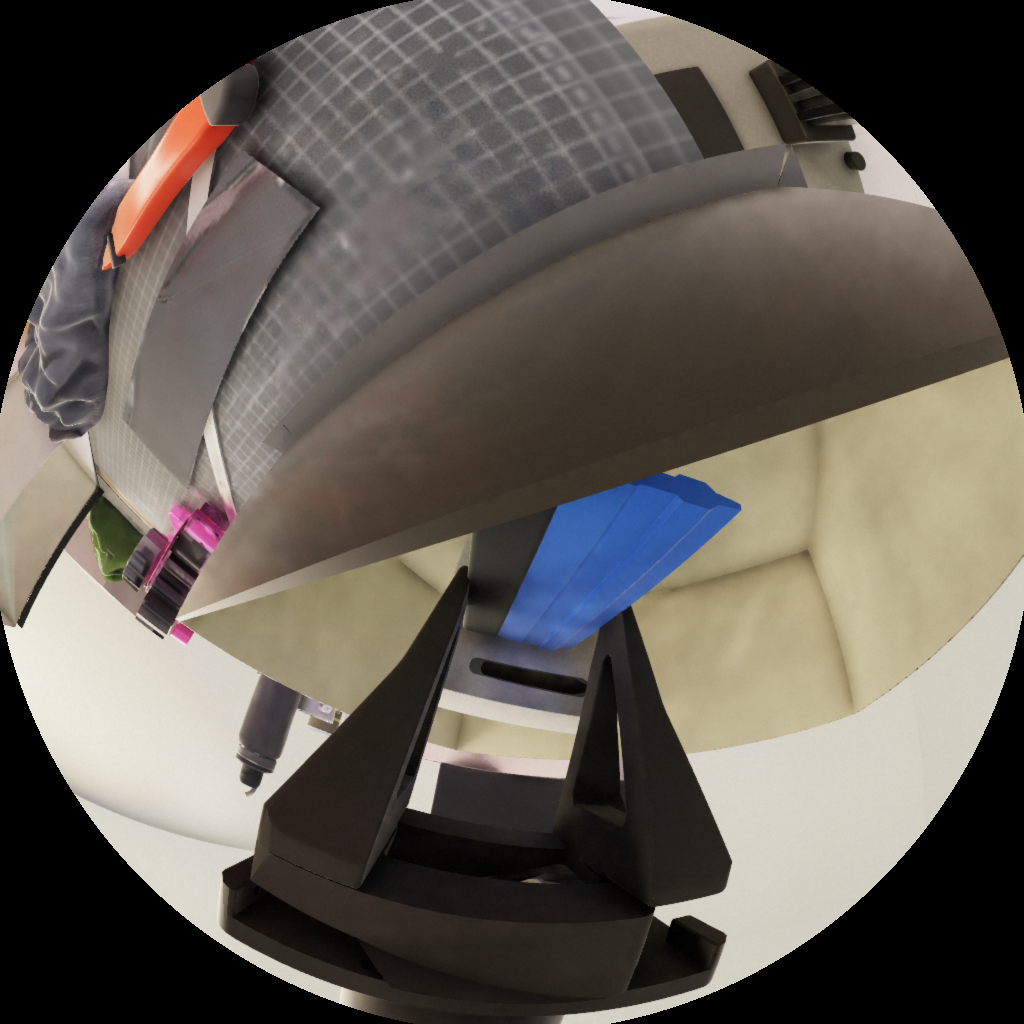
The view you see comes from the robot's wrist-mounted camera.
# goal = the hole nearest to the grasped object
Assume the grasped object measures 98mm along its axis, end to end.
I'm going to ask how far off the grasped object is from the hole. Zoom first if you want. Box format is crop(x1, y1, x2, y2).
crop(320, 370, 700, 750)
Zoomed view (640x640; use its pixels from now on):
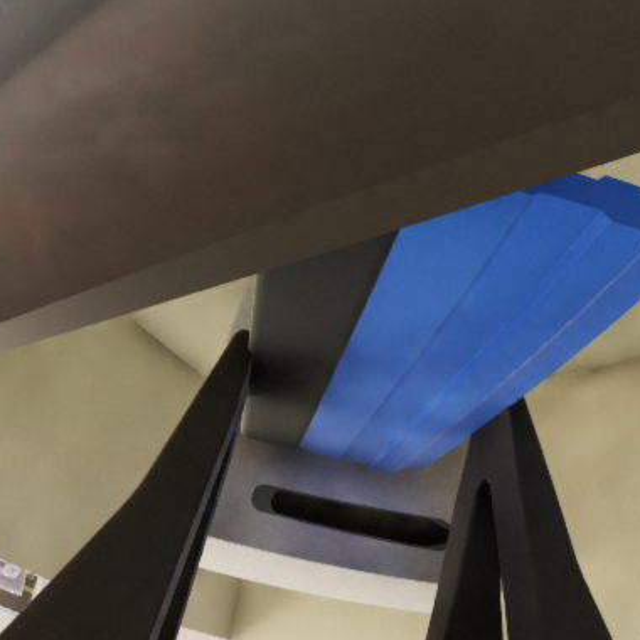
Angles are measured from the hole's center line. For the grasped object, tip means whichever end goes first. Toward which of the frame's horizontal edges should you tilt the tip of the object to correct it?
Toward the bottom edge
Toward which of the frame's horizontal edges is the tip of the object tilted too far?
Toward the top edge
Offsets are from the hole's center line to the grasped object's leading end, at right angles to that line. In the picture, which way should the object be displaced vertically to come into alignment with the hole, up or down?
Down
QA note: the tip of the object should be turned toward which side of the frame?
Left
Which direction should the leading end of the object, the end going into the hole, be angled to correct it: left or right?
left
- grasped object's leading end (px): (333, 448)
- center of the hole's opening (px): (367, 521)
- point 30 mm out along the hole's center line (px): (417, 481)
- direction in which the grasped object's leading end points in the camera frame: [-0.15, 0.54, 0.83]
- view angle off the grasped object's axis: 16°
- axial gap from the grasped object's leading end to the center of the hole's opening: 2 mm
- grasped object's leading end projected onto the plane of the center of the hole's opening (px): (330, 452)
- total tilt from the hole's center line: 9°
